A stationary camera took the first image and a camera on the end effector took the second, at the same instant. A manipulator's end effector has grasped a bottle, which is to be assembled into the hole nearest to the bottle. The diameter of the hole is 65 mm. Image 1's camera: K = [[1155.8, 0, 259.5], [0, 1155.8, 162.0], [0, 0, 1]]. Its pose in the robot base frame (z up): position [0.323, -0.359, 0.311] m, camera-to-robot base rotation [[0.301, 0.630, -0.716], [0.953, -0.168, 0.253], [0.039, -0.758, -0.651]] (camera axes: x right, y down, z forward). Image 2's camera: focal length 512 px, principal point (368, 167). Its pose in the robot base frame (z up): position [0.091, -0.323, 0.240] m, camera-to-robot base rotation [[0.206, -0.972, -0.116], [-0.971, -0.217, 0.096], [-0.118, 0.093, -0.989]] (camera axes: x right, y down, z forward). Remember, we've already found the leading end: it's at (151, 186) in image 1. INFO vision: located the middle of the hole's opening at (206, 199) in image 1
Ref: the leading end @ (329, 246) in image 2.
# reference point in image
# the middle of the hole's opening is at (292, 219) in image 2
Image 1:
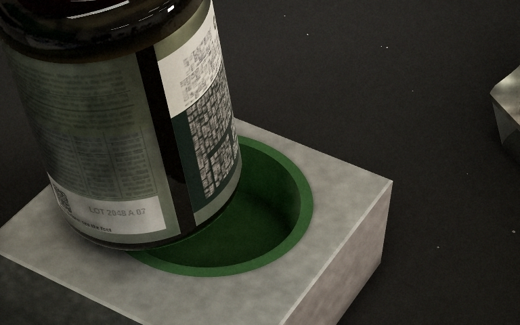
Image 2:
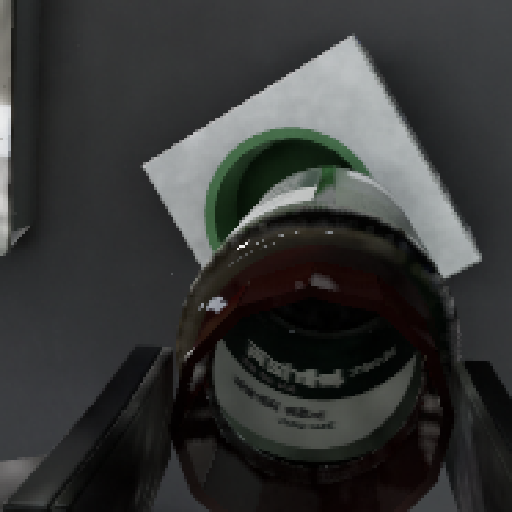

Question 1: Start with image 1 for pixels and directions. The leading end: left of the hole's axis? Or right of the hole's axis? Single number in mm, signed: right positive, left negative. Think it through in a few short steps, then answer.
Leading end at (151, 186), hole at (206, 199)
Gap along the axis ≈ 5.3 mm
Pushed straight in, it lands at (151, 197)
Its miss has a component of 54.6 px left
Scale that way ≈ 2.92 px/mm
Offset = 54.6 / 2.92 = 18.7 mm
So: -18.7
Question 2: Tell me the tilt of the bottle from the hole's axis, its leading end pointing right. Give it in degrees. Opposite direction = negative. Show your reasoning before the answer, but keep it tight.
Leading end at (151, 186)
50 mm back along its center line: (121, 73)
If it were straight, that would be at (148, 66)
The difference has a component of 26.3 px left
At about 3.23 px/mm, that's 26.3 / 3.23 = 8.1 mm
Its back end leans asin(8.1 / 50) = 9° that way, so its leading end points right
So: 9
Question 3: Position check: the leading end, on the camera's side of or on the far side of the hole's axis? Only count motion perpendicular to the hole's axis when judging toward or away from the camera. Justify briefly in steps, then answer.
Image 1: leading end at (151, 186), hole at (206, 199)
Image 2: leading end at (329, 246), hole at (292, 219)
Let g be the gap along the axis, d the offset away from image 1's camera, and s the offset to the right in image 1
s ≈ -18.7 mm
In image 1 it looks 4.3 mm out along the axis: 0.74 g + 0.68 d + 0.02 s = 4.3
In image 2 it looks -5.6 mm out along the axis: 0.32 g + 0.84 d + 0.44 s = -5.6
Solving: g = 5.3 mm, d = 1.1 mm
So: far side
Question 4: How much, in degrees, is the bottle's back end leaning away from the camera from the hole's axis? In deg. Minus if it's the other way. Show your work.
If it were straight, the bottle would be seen about 48° from end-on
It's seen about 46° from end-on
Its back end leans 48 - 46 = 2° towards the camera, so its leading end points away from the camera
So: -2
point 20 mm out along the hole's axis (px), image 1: (206, 154)
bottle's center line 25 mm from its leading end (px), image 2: (327, 265)
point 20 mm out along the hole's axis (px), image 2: (277, 229)
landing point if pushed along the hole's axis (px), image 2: (332, 242)
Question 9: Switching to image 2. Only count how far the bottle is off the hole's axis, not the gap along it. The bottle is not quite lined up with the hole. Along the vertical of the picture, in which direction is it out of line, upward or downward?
Downward
